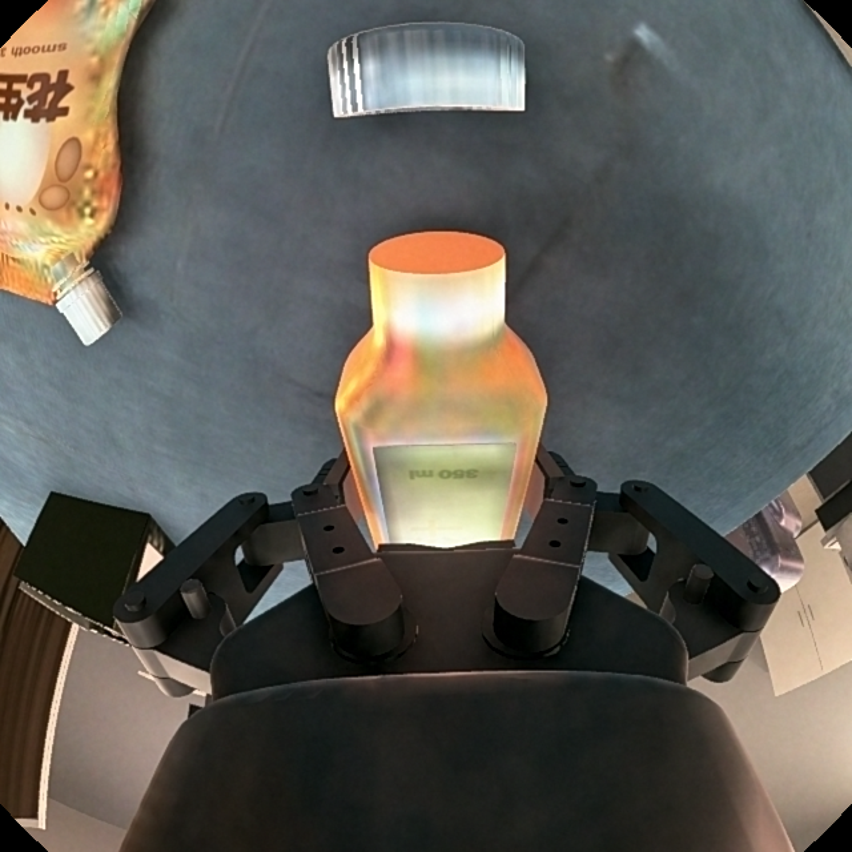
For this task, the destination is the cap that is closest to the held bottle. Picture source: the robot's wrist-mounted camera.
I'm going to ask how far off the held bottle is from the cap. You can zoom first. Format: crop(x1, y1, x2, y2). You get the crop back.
crop(190, 0, 700, 510)
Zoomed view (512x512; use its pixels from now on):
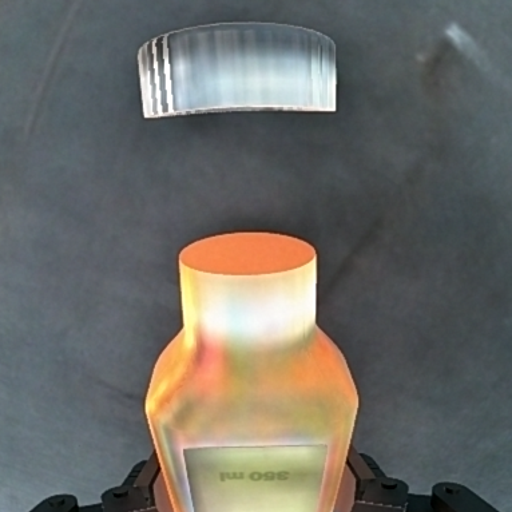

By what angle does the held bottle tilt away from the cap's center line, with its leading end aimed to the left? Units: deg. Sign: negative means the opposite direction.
0

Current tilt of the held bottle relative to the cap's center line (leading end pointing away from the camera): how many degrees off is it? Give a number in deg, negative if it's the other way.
1
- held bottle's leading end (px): x=247, y=250
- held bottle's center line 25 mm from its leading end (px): x=250, y=336
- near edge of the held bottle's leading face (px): x=248, y=275
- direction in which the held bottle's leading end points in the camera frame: [-0.04, -0.72, -0.70]
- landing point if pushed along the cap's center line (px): x=241, y=109
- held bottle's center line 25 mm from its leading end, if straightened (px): x=250, y=336
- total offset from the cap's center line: 0.7 mm
